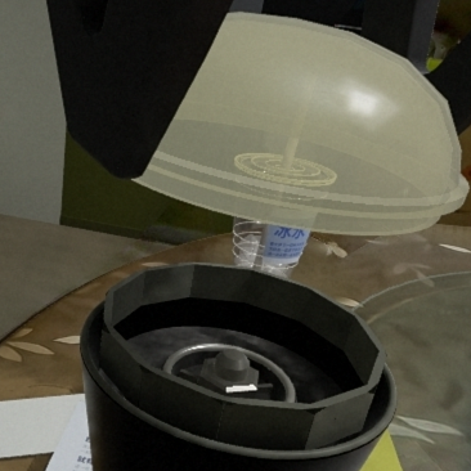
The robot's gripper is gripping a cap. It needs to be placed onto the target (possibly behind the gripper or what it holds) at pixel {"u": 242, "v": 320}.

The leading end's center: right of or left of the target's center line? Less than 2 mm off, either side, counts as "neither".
left
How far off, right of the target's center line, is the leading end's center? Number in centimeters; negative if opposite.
-0.26
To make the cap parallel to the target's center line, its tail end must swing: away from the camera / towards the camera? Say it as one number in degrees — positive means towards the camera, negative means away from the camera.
-2
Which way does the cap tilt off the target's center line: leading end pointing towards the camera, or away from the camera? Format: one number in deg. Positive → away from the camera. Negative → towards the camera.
+2
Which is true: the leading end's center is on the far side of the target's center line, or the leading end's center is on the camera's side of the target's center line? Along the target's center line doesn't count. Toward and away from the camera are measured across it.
camera's side
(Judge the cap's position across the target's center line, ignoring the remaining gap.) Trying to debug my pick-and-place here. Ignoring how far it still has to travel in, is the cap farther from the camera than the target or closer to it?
Closer
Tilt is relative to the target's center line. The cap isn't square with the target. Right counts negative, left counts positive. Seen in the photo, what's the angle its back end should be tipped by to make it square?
3°
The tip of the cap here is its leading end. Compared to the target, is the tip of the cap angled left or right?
Left.
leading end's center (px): (259, 163)
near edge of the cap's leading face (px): (244, 218)
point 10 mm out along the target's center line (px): (252, 270)
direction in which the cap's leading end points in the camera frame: [-0.16, 0.88, 0.45]
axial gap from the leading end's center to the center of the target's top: 2.96 cm
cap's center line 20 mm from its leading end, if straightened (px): (288, 24)
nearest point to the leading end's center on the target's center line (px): (276, 161)
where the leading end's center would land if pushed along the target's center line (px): (226, 326)
